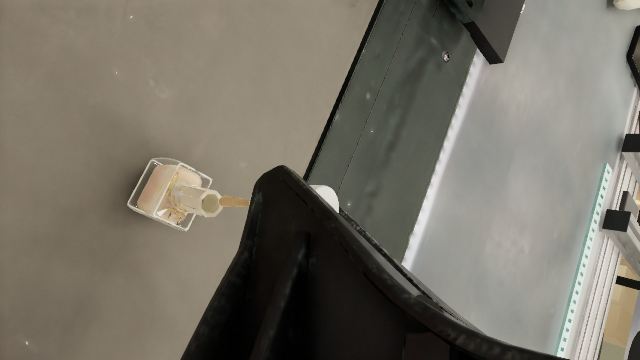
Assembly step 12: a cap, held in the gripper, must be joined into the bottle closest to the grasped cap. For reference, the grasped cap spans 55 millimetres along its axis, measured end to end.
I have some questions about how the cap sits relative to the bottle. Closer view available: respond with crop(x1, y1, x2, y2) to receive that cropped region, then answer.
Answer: crop(180, 150, 280, 250)
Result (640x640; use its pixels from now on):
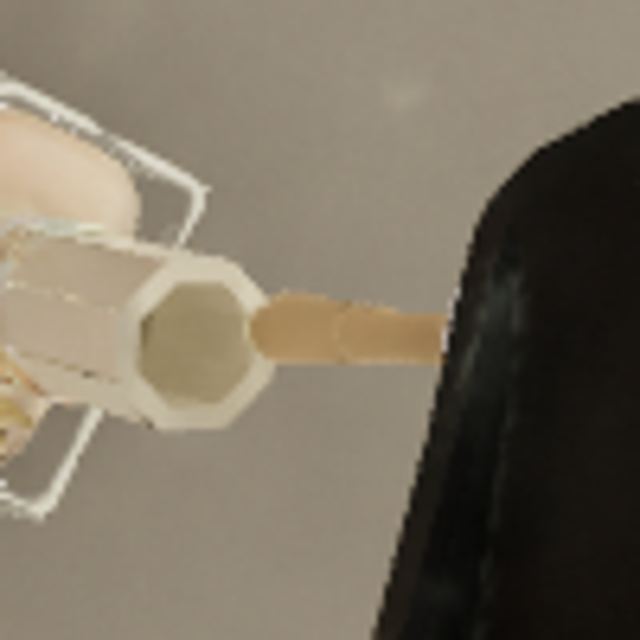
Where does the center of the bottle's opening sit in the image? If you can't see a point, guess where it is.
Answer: (196, 344)
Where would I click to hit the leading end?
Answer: (256, 325)
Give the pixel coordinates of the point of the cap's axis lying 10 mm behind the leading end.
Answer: (356, 333)
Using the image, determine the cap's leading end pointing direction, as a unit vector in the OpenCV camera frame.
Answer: [-0.75, -0.02, 0.66]
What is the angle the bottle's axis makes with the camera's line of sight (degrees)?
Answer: 27°
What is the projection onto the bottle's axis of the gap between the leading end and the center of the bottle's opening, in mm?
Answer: 2 mm
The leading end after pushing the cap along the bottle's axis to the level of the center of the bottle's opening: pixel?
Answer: (240, 321)
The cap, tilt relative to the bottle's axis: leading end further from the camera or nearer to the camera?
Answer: nearer
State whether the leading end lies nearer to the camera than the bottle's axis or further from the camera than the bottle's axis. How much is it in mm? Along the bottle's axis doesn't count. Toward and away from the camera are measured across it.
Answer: further, 2 mm
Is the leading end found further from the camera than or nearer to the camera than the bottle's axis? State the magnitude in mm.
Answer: further, 2 mm
